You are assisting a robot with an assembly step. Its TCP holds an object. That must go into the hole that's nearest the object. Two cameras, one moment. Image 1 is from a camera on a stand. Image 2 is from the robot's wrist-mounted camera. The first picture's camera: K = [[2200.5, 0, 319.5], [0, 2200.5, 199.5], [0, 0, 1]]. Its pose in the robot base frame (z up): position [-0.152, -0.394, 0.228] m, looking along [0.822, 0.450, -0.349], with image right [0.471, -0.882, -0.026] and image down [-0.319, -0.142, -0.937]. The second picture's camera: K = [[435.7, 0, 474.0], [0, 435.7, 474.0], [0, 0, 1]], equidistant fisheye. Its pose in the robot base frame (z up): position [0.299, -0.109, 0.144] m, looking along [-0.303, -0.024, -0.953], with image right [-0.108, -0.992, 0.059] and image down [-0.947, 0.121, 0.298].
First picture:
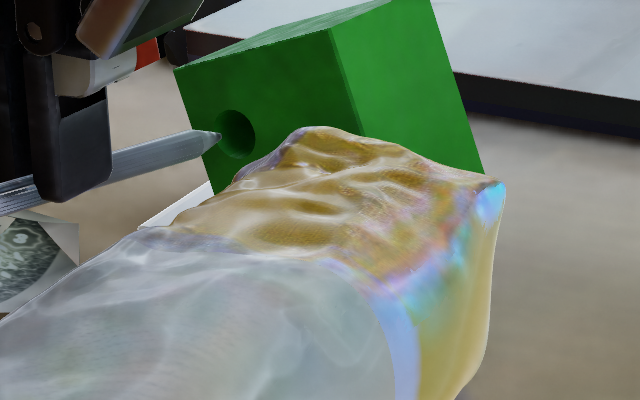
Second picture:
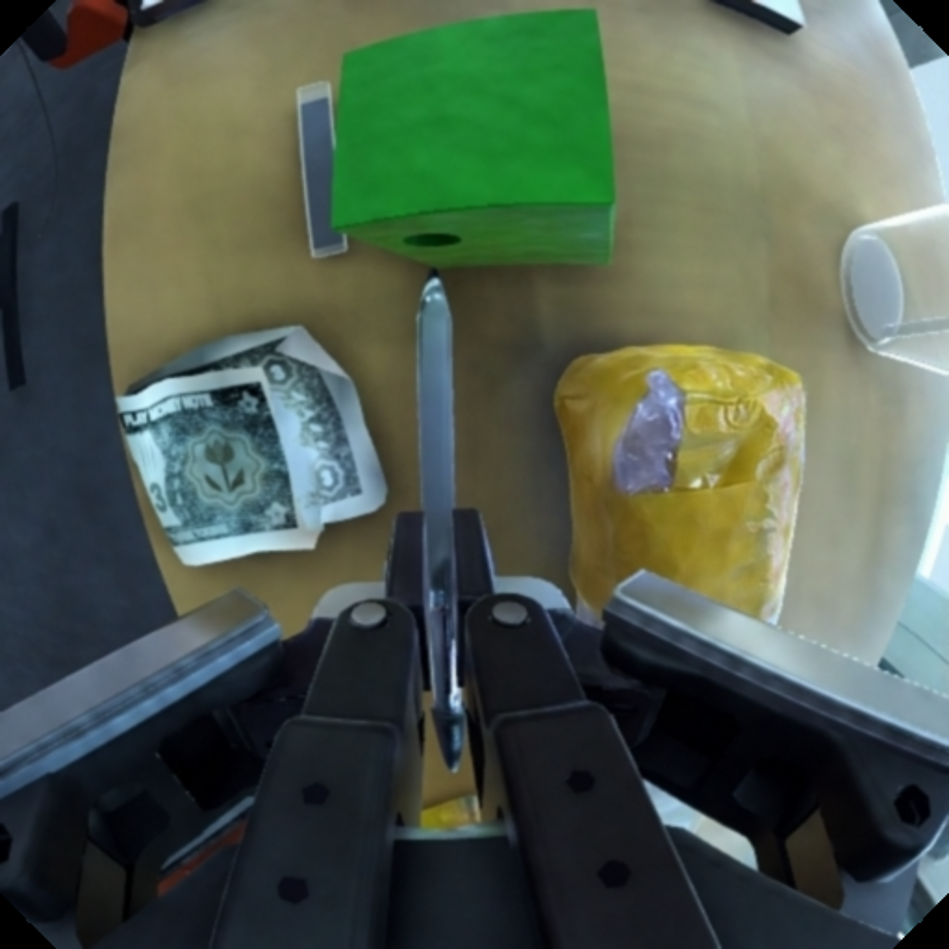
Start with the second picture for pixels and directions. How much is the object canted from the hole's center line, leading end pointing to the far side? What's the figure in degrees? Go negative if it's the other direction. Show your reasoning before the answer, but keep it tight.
Leading end at (433, 268)
50 mm back along its center line: (439, 484)
If it were straight, that would be at (437, 478)
The difference has a component of 7.3 px to the near side
At about 1.31 px/mm, that's 7.3 / 1.31 = 5.6 mm
Its rear end leans asin(5.6 / 50) = 6° that way, so its leading end points to the far side
=> 6
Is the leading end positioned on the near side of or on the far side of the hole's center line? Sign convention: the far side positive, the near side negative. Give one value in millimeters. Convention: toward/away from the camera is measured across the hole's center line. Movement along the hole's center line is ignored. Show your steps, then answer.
The second picture: leading end at (433, 268), hole at (432, 240)
The first picture: leading end at (218, 136), hole at (234, 134)
Let g be the gap along the axis, d the offset away from the second picture's camera, and s the offset to the right in the second picture
s ≈ 0.3 mm
In the second picture it looks 6.7 mm out along the axis: 0.97 g + 0.23 d = 6.7
In the first picture it looks -1.2 mm across the axis (down is positive): 0.86 d + 0.52 s = -1.2
Solving: g = 7.3 mm, d = -1.6 mm
=> -1.6
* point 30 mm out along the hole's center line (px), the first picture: (165, 167)
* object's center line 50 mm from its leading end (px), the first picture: (98, 172)
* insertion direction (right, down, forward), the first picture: [0.56, -0.30, 0.77]
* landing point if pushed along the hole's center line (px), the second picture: (433, 238)
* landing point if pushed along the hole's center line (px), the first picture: (235, 128)
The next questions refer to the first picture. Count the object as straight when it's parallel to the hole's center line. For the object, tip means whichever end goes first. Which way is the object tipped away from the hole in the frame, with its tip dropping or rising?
dropping
